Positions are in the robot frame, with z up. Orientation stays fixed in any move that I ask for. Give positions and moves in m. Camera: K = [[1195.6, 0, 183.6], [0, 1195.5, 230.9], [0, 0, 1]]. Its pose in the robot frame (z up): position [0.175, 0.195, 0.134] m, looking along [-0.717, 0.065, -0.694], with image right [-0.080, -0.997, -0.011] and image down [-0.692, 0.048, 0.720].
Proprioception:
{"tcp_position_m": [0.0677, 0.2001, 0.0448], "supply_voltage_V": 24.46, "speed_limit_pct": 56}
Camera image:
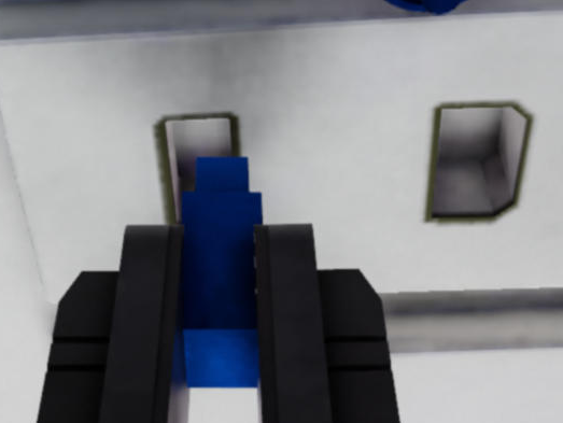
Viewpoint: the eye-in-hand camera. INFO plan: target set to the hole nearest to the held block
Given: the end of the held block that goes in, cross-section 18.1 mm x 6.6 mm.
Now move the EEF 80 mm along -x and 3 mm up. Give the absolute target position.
[-0.0123, 0.2001, 0.0478]

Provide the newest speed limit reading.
56%
